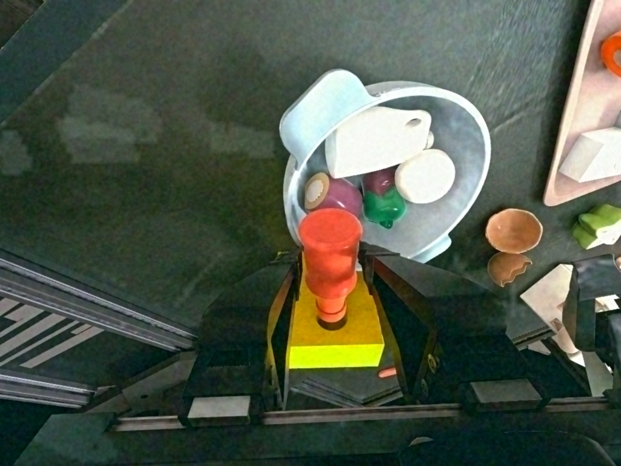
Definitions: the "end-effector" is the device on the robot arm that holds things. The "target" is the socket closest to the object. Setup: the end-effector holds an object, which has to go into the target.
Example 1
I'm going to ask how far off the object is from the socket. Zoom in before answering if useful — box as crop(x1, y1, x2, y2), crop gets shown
crop(250, 210, 400, 360)
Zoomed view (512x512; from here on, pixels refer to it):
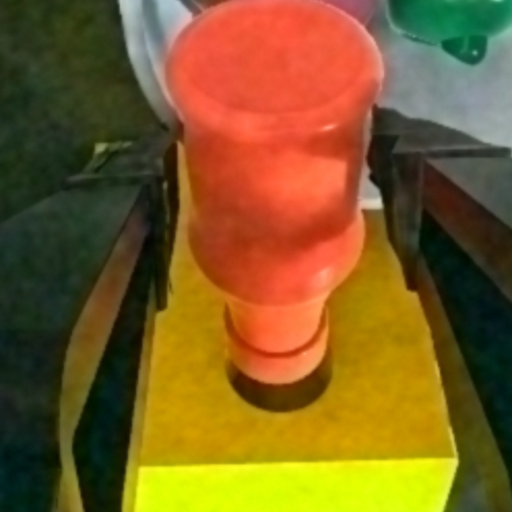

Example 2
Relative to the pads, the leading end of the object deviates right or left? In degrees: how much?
Right, 1°

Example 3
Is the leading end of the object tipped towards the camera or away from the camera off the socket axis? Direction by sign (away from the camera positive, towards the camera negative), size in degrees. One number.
-1

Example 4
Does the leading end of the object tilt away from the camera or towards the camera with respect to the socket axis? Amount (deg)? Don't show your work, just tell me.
Towards, 1°

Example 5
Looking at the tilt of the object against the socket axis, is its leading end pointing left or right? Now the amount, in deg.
0°

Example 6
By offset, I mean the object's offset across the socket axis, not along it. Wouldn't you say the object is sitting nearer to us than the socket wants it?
Yes

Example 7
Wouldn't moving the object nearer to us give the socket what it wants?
No

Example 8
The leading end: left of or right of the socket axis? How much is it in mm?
Left, 1 mm

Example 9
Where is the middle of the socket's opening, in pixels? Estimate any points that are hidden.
(278, 360)

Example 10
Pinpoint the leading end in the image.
(275, 340)

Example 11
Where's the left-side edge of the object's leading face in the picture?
(225, 339)

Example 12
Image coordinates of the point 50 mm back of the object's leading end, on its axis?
(273, 170)

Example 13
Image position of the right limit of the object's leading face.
(326, 341)

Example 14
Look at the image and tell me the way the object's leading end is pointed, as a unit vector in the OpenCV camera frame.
[0.06, 0.75, 0.66]

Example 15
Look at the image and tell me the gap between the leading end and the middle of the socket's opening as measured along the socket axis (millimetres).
11 mm

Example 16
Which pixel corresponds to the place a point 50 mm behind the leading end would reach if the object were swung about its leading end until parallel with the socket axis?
(275, 175)

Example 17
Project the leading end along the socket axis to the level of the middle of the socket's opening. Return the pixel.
(276, 368)
